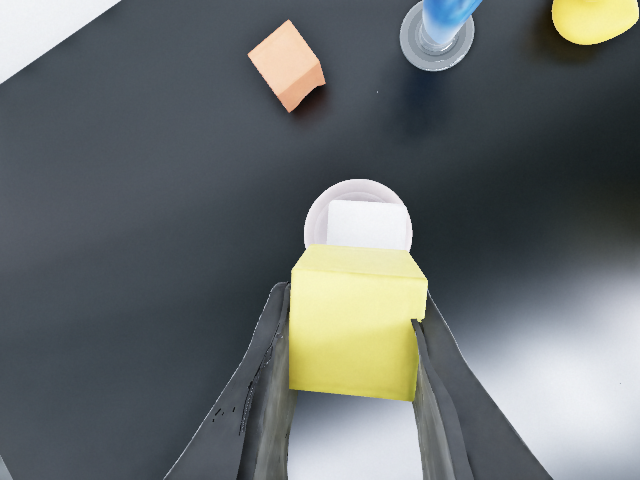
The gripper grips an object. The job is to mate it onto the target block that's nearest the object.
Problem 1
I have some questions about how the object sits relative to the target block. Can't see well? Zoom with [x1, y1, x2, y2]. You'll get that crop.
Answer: [250, 190, 480, 420]
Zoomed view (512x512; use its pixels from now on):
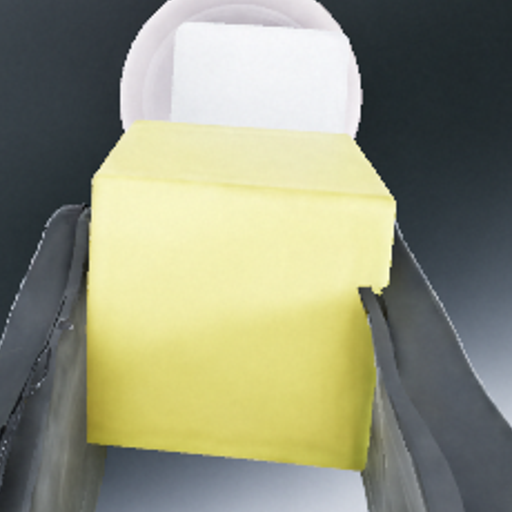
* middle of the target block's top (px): [257, 111]
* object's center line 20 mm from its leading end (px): [232, 281]
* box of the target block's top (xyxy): [167, 24, 350, 200]
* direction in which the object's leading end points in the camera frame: [0.11, -0.19, 0.98]
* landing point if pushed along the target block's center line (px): [236, 202]
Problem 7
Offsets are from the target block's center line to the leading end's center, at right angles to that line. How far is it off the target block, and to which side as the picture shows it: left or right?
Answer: 3.9 mm to the left
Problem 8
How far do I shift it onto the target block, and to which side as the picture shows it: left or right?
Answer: 3.9 mm to the right
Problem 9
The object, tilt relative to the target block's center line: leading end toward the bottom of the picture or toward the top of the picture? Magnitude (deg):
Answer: up, 7 degrees
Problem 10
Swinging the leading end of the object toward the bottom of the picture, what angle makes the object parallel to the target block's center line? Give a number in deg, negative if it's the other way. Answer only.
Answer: +7
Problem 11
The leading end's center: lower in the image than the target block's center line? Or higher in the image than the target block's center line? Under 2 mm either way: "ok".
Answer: lower
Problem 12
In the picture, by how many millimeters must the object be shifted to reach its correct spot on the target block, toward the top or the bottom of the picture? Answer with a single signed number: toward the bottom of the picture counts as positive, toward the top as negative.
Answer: -17.6 mm
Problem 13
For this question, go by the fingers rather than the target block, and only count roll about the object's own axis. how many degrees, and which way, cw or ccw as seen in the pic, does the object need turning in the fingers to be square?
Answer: 7° ccw
